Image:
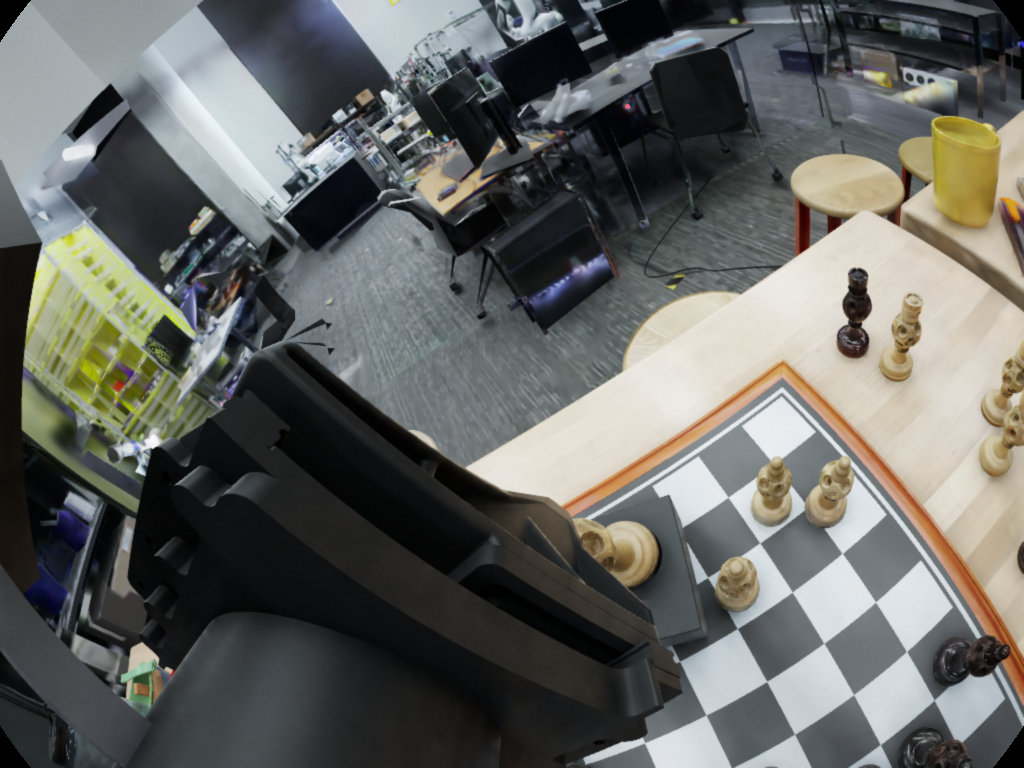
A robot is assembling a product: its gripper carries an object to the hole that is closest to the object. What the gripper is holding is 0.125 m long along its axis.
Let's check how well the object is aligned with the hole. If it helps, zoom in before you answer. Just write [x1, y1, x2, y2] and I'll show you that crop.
[580, 470, 740, 630]
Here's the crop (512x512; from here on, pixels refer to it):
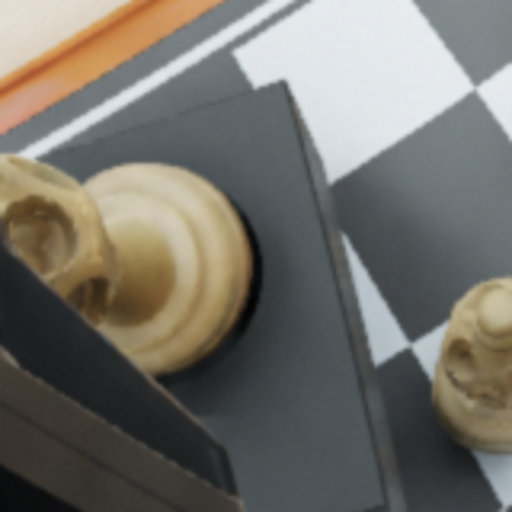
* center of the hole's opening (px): (148, 279)
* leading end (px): (152, 271)
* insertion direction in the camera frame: [0.47, 0.59, 0.65]
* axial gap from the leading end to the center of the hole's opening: 7.6 mm
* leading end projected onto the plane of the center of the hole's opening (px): (163, 282)
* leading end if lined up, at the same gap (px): (136, 268)
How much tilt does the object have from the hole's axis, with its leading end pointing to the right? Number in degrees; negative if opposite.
+11
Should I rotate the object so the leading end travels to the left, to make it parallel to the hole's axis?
yes
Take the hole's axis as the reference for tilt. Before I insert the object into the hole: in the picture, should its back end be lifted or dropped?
Lifted
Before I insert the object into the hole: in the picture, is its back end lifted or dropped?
Dropped
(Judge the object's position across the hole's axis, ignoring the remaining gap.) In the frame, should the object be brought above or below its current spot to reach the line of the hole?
Above
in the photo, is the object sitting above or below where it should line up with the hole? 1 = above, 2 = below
2
